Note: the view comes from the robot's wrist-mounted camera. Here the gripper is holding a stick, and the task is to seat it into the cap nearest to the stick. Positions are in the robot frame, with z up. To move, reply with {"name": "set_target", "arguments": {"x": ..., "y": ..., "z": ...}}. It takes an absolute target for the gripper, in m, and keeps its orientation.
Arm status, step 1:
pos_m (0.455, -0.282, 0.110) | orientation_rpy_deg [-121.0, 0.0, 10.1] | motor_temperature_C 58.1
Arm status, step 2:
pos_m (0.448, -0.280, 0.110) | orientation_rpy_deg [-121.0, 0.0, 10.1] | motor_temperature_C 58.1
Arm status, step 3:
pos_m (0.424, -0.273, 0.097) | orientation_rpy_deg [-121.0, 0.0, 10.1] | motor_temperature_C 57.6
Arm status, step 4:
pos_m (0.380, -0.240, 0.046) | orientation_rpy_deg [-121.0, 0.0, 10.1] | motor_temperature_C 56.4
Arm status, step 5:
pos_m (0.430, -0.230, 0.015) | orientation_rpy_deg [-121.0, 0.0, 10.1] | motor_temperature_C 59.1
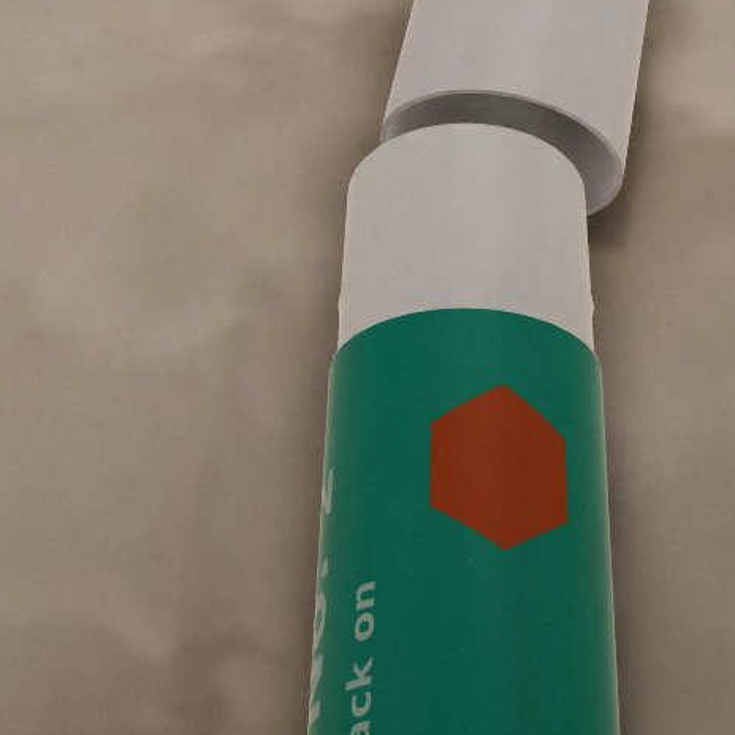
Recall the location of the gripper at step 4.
(0.380, -0.240, 0.046)
